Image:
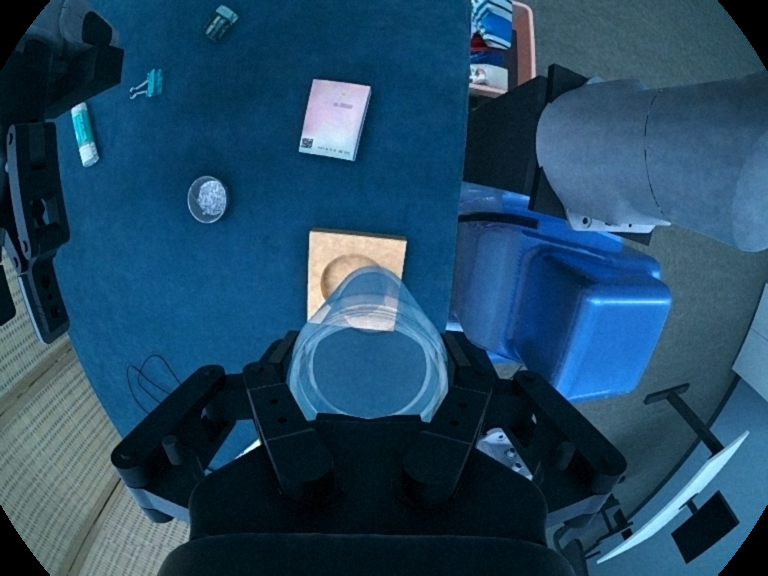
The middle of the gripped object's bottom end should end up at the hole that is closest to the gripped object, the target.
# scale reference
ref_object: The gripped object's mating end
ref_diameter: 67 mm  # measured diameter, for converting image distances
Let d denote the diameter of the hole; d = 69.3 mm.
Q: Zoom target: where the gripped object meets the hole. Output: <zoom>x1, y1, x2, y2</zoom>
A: <zoom>180, 156, 600, 576</zoom>
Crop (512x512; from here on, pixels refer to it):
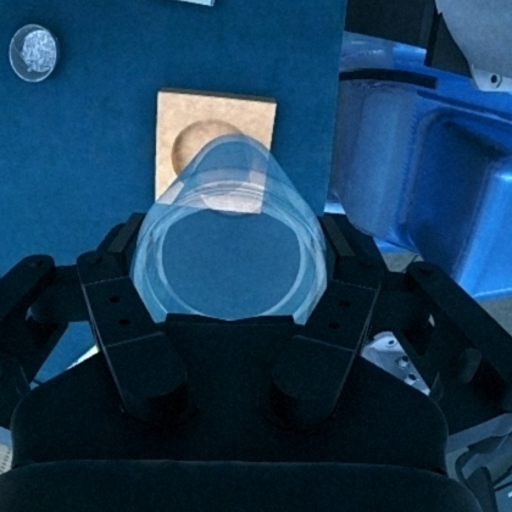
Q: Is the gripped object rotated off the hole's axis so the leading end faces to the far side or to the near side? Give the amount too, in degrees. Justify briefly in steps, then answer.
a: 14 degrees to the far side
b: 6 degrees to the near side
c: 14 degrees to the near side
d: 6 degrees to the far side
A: If it were straight, the gripped object would be seen about 25° from end-on
It's seen about 11° from end-on
Its tail end leans 25 - 11 = 14° to the near side, so its leading end points to the far side
Final answer: a
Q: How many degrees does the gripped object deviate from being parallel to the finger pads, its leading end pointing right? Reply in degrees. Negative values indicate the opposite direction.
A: 0
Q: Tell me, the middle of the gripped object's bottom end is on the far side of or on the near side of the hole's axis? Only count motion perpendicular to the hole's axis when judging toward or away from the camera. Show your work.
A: Leading end at (234, 175), hole at (211, 159)
Gap along the axis ≈ 18.8 mm
Pushed straight in, it lands at (235, 165)
Its miss has a component of 3.5 px to the far side
Scale that way ≈ 1.1 px/mm
Offset = 3.5 / 1.1 = 3.2 mm
Final answer: Far side
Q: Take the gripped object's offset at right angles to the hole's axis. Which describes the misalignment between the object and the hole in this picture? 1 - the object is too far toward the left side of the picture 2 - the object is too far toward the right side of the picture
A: 2
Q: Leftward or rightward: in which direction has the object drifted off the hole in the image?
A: Rightward
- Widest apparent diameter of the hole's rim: 82 px
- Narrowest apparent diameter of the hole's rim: 76 px
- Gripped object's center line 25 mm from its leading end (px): (234, 181)
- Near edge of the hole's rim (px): (217, 119)
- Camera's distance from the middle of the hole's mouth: 31.0 cm
